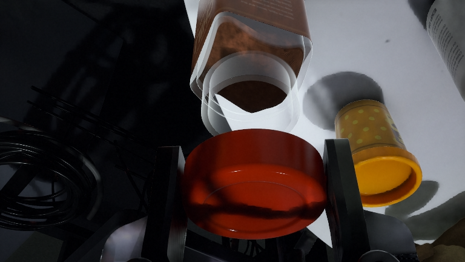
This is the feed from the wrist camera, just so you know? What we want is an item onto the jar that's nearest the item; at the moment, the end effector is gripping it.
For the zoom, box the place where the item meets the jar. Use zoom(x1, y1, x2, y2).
zoom(130, 0, 380, 250)
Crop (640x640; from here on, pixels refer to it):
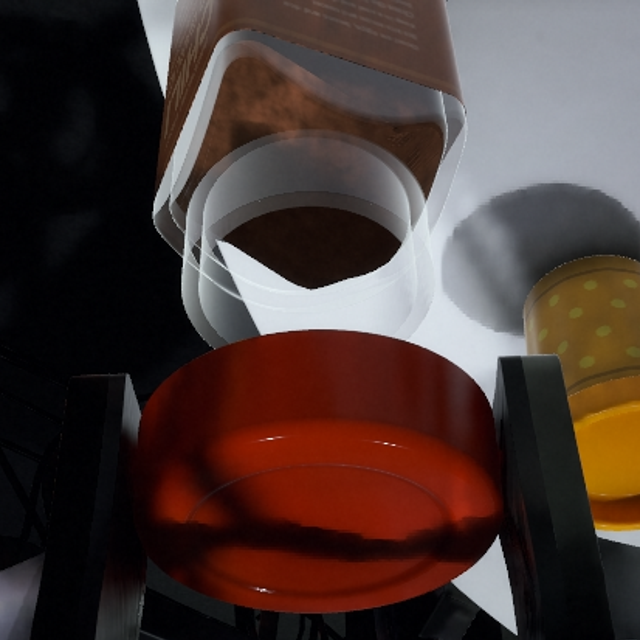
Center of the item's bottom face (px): [315, 437]
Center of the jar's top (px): [308, 292]
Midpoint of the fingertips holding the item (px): [313, 394]
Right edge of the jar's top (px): [436, 288]
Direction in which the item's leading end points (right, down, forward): [0.00, -0.79, 0.62]
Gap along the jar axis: 35.1 mm
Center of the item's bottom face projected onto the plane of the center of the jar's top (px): [309, 251]
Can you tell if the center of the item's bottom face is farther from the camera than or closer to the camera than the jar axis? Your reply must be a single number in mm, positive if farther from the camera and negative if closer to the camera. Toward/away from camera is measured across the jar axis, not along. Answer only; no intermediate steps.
-8.0
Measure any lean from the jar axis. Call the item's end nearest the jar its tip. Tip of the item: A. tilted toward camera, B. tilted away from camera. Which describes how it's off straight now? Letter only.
A
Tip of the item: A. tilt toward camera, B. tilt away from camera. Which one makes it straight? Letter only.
B
